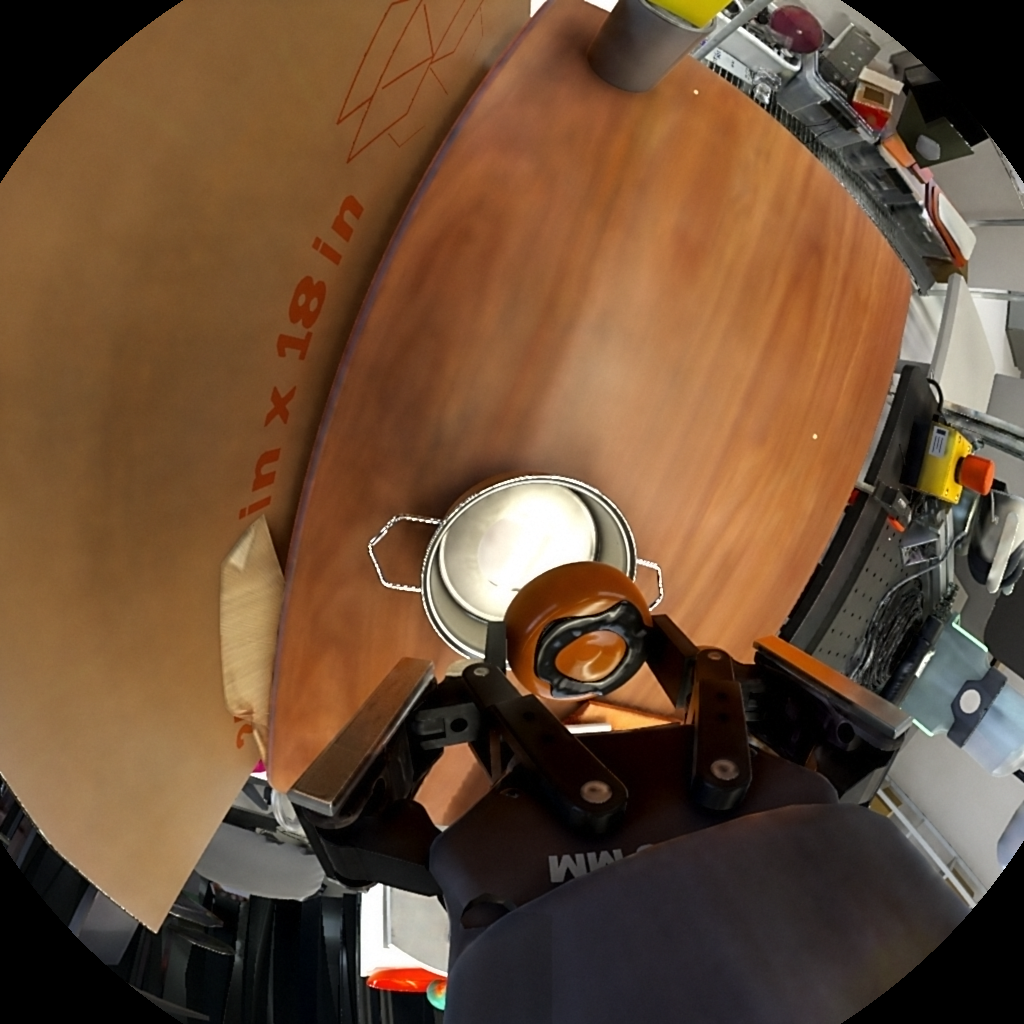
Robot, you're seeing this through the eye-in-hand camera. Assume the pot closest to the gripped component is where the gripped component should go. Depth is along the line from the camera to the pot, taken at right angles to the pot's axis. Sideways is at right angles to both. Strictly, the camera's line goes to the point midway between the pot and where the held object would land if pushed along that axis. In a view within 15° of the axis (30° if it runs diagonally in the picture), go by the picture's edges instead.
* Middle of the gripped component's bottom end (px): (569, 617)
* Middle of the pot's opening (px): (534, 584)
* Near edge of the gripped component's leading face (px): (546, 567)
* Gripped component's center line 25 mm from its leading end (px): (588, 656)
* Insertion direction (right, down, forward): [-0.17, -0.34, 0.93]
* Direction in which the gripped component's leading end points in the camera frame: [-0.18, -0.40, 0.90]
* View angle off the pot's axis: 32 degrees
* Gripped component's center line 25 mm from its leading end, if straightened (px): (588, 653)
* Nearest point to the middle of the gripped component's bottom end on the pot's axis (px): (542, 603)
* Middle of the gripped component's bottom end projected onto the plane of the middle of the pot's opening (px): (559, 598)
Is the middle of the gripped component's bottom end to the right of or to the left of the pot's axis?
Right
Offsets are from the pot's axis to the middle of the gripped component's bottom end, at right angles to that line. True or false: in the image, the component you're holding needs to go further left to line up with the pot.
True
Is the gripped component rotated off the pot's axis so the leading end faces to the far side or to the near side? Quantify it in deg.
Near side, 4 degrees
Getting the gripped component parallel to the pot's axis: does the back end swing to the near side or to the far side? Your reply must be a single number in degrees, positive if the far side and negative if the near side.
-4
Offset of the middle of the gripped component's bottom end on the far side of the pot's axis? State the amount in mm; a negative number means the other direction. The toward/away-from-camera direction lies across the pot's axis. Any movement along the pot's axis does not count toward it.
13
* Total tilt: 4 degrees
